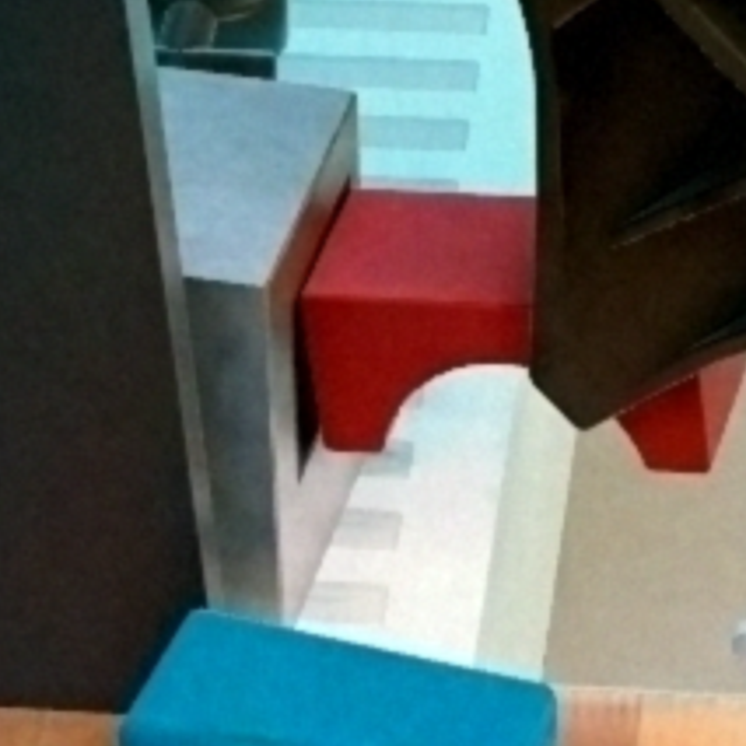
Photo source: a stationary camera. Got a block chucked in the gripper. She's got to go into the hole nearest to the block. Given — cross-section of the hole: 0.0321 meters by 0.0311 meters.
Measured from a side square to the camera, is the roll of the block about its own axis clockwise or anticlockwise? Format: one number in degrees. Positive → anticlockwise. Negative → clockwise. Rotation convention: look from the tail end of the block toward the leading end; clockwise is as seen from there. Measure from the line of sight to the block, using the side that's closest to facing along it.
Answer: 35

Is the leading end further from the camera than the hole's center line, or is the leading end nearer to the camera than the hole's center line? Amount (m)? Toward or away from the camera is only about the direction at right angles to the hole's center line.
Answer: Unclear from this view: probably between 0.0030 m nearer and 0.0070 m further. A closer look or another angle would help.

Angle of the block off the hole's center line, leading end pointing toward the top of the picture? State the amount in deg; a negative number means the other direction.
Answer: -5

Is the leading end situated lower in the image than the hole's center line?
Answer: no

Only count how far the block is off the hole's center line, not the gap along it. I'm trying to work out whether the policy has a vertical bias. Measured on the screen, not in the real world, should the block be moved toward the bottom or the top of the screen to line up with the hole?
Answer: Bottom

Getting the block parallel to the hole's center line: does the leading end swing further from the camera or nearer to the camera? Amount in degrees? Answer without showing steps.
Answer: 4° nearer

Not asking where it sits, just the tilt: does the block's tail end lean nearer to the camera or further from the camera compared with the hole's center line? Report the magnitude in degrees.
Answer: 4° nearer
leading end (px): [336, 318]
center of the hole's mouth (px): [324, 328]
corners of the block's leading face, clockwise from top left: [350, 184], [374, 340], [322, 453], [297, 295]
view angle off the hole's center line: 77°
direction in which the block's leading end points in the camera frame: [-0.95, -0.06, 0.29]
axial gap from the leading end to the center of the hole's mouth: 0.0020 m
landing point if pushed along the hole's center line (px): [323, 316]
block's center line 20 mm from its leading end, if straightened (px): [464, 335]
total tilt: 6°
